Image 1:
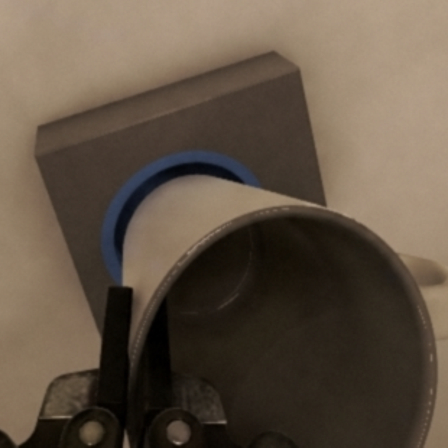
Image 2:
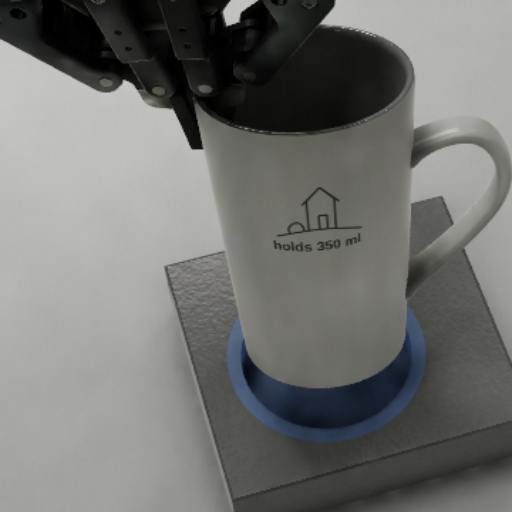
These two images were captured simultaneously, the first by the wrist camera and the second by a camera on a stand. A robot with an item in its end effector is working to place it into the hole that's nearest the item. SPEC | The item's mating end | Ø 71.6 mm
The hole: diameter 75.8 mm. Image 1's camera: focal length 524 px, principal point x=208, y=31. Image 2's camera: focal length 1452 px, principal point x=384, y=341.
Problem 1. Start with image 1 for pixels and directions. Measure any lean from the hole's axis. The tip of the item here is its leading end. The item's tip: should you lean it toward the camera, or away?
toward

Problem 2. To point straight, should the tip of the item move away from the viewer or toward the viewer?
toward

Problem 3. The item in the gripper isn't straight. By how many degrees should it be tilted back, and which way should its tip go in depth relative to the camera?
19.7°, tip toward the camera
